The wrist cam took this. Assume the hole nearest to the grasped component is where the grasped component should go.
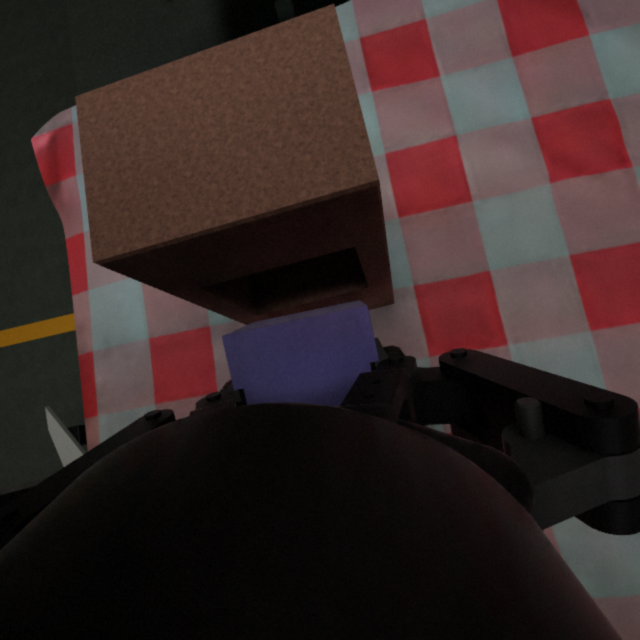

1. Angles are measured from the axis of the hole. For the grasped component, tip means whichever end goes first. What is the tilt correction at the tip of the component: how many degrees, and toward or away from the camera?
14.8° away from the camera

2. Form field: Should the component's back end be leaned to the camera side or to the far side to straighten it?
The back end should be leaned 14.8° to the camera side.

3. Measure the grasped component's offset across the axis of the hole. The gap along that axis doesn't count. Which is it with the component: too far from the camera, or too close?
Too far from the camera, 4.1 mm.

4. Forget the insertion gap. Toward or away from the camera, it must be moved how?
Toward the camera
